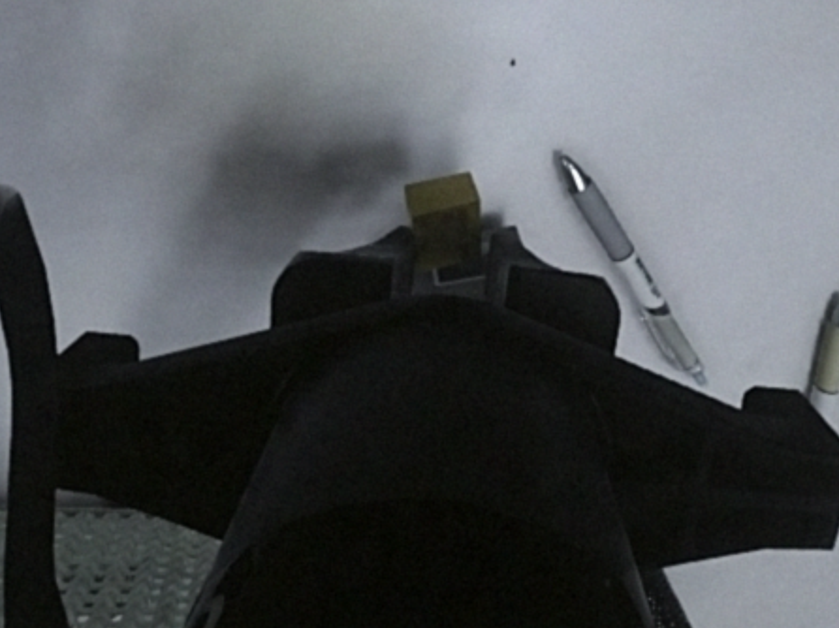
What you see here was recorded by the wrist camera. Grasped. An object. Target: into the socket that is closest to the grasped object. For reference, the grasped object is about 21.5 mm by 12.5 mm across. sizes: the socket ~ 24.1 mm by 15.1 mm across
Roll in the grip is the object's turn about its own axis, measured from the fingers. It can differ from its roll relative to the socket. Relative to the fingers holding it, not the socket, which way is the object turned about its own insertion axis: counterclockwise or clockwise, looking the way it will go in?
Counterclockwise
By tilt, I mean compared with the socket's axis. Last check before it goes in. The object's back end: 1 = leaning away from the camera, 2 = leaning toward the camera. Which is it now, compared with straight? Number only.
2
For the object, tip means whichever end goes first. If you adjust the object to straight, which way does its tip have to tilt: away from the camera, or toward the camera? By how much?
Toward the camera, 9 degrees
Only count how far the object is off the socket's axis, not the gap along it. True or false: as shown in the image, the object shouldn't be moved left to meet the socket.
True
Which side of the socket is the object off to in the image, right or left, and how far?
Left, 7 mm
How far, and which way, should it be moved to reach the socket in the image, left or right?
7 mm right
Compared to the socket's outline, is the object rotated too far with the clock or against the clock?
against
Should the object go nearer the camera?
No
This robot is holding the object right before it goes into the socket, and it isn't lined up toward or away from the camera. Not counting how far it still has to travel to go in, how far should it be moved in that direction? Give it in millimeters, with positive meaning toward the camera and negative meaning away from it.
-10 mm
